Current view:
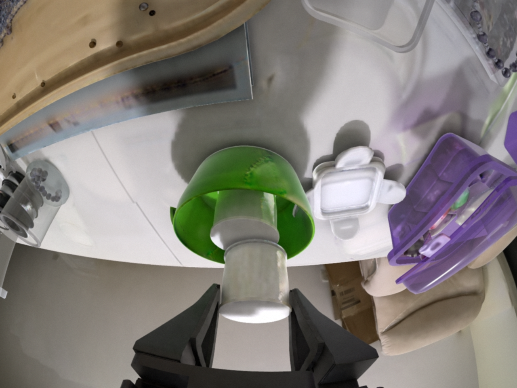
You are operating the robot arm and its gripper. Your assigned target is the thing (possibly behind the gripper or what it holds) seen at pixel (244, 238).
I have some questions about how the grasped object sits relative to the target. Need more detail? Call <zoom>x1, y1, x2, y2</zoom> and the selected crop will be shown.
<zoom>170, 210, 340, 380</zoom>
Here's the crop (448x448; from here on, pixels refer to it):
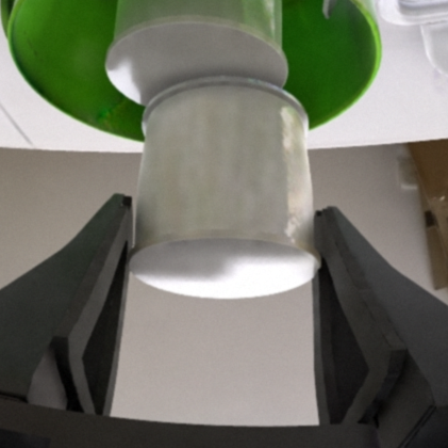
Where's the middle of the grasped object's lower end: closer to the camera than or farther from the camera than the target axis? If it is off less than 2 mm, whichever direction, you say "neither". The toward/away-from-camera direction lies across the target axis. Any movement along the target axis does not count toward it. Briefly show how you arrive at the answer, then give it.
Leading end at (225, 125), target at (195, 75)
Gap along the axis ≈ 3.9 mm
Pushed straight on, it lands at (225, 114)
Its miss has a component of 37.0 px farther from the camera
Scale that way ≈ 1.73 px/mm
Offset = 37.0 / 1.73 = 21.4 mm
Final answer: Farther
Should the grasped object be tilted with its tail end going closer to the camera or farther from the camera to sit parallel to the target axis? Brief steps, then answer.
If it were straight, the grasped object would be seen about 64° from end-on
It's seen about 57° from end-on
Its tail end leans 64 - 57 = 7° closer to the camera, so its leading end points farther from the camera
Final answer: Farther
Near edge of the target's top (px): (195, 20)
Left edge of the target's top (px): (104, 71)
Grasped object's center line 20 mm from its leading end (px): (224, 185)
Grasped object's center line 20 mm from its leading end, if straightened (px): (224, 189)
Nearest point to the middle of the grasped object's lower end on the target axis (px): (195, 88)
